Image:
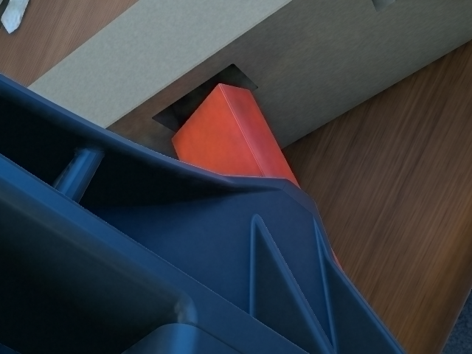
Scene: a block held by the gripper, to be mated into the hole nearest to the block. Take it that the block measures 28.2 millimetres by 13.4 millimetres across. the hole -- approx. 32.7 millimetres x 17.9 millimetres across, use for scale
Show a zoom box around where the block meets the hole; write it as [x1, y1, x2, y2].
[140, 40, 320, 220]
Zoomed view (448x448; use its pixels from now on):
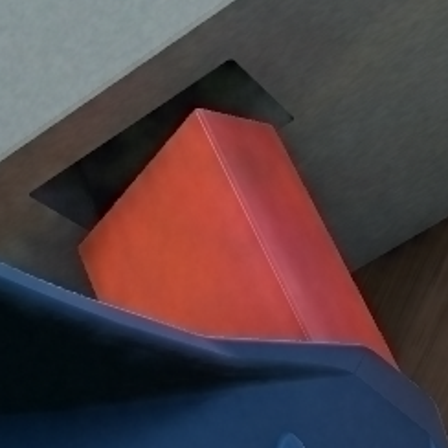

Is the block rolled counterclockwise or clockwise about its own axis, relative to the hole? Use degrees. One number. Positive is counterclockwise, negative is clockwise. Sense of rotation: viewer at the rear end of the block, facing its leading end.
+20

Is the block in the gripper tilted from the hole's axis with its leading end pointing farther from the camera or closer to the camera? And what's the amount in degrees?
1° closer

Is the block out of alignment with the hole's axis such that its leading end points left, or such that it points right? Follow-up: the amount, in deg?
4° left

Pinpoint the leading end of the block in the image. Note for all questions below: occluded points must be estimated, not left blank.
(172, 186)

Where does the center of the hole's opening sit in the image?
(163, 156)

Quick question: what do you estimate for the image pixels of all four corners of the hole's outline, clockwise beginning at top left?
(26, 194), (231, 57), (295, 119), (104, 240)

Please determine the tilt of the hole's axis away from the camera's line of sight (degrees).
54

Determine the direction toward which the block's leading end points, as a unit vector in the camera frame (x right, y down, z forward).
[-0.38, -0.83, 0.42]

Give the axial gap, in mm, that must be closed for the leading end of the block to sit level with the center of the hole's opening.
5 mm

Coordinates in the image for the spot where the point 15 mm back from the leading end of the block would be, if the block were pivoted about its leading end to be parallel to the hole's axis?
(206, 280)

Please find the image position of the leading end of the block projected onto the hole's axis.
(174, 186)

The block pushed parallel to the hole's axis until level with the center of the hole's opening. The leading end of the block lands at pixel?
(160, 156)
